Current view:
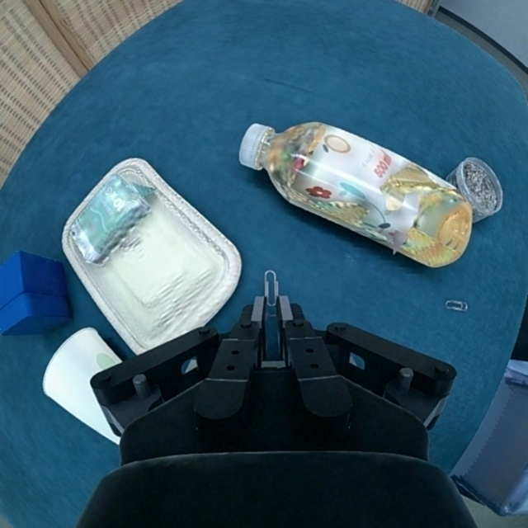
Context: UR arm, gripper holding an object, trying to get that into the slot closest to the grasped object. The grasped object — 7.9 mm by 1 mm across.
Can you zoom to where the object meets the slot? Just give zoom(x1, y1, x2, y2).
zoom(210, 250, 370, 410)
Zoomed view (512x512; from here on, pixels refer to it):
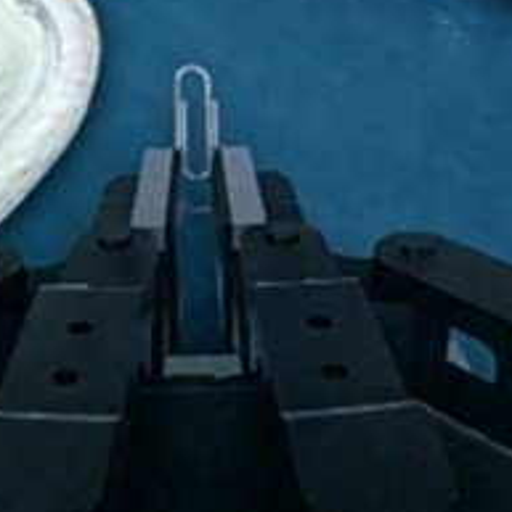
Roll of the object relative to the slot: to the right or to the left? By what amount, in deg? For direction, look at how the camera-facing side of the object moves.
Can't tell exactly from this view: somewhere between 10.0° left and 19.0° right. I'd look again from closer, or from another side.
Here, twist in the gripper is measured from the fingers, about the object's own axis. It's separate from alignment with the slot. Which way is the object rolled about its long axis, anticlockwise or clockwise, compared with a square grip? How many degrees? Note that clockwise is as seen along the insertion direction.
Hard to tell from this view: somewhere between 5.0° clockwise and 24.0° anticlockwise. I'd look again from closer, or from another side.
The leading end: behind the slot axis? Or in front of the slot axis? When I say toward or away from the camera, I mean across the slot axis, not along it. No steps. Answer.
Behind
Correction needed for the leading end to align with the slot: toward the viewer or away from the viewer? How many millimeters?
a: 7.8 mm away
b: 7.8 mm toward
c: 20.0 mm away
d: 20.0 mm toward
b
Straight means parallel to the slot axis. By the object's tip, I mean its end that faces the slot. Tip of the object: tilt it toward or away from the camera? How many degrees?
Away, 12.2°
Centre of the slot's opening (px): (191, 377)
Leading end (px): (198, 213)
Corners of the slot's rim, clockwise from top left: (168, 374), (214, 373), (215, 380), (167, 381)
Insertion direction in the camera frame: [0.03, 0.98, 0.20]
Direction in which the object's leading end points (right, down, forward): [0.03, 1.00, -0.02]
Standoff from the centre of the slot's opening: 32.8 mm
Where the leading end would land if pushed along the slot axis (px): (201, 356)
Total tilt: 12.2°
